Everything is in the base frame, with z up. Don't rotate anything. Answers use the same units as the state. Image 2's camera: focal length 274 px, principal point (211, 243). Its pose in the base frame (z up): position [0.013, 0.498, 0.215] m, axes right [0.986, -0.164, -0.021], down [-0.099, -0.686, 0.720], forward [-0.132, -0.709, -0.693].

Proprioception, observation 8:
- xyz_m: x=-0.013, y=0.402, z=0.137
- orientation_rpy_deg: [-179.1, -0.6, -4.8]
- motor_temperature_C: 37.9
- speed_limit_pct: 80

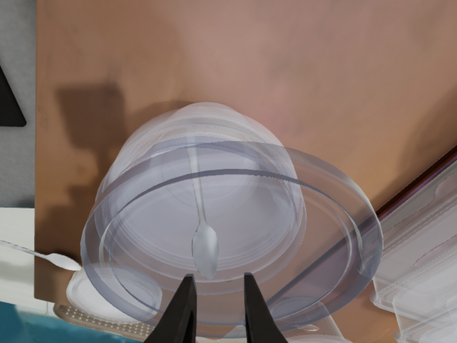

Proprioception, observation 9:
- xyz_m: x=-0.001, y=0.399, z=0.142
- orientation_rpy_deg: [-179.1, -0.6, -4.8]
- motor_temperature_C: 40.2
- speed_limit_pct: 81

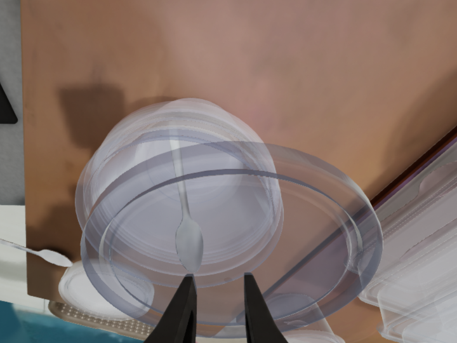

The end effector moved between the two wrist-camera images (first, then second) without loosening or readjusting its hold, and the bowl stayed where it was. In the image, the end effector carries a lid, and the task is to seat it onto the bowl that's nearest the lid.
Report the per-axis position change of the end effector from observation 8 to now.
x=0.012, y=-0.003, z=0.005

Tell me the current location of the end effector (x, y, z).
x=-0.001, y=0.399, z=0.142
